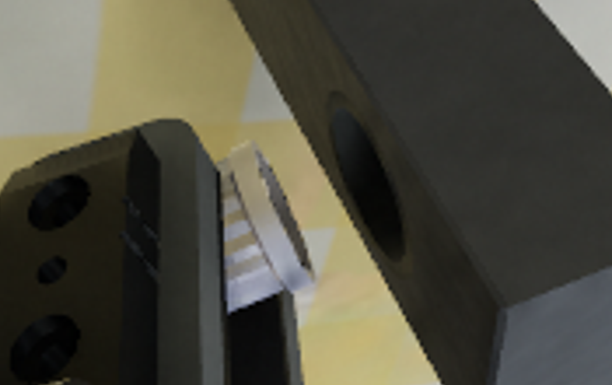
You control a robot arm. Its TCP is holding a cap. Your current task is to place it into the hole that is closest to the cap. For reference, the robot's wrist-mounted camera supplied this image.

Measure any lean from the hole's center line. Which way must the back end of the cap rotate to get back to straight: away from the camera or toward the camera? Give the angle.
Toward the camera, 15°

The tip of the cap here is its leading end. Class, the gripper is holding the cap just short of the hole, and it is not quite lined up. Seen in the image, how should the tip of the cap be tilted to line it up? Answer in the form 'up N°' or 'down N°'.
down 3°

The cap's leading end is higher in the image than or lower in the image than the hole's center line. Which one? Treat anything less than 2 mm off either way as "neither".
neither

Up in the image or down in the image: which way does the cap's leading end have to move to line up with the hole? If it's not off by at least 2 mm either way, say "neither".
neither
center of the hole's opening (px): (367, 185)
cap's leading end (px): (284, 211)
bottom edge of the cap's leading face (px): (315, 283)
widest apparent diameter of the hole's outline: 167 px
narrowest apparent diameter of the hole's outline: 39 px
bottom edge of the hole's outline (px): (398, 263)
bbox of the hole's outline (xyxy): [333, 106, 404, 262]
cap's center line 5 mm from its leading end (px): (242, 229)
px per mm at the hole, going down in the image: 9.2
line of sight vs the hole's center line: 76°
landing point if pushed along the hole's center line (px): (362, 181)
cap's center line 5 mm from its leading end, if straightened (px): (241, 227)
